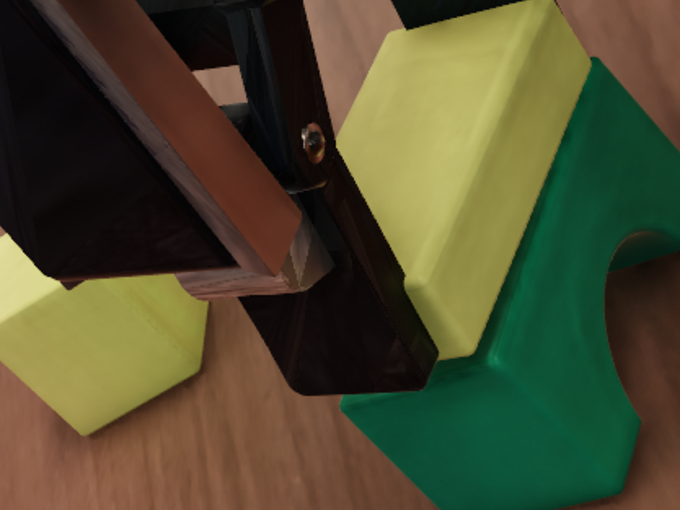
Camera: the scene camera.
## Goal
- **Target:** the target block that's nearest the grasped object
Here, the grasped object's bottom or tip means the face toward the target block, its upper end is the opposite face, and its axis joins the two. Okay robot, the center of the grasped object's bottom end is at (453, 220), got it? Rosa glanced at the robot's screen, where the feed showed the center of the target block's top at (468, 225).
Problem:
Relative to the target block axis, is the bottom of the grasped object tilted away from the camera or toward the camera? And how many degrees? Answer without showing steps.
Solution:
3 deg away
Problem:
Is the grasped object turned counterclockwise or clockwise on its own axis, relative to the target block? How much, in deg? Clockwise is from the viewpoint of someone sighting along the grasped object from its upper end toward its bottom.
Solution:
1 deg clockwise
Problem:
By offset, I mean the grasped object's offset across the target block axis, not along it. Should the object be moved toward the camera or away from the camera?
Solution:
away from the camera
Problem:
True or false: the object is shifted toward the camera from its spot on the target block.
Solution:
True
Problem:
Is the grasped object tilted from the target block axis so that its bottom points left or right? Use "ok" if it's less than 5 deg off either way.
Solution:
Left
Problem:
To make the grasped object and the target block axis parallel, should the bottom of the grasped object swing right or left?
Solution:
Right
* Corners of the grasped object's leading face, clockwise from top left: (433, 101), (597, 63), (476, 358), (300, 386)
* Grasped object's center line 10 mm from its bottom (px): (419, 169)
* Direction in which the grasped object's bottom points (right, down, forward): [0.54, 0.71, 0.45]
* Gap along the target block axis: 3.5 mm
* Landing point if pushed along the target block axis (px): (468, 236)
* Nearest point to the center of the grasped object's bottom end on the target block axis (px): (454, 210)
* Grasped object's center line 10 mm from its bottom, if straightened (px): (410, 174)
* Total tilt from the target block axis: 8 deg
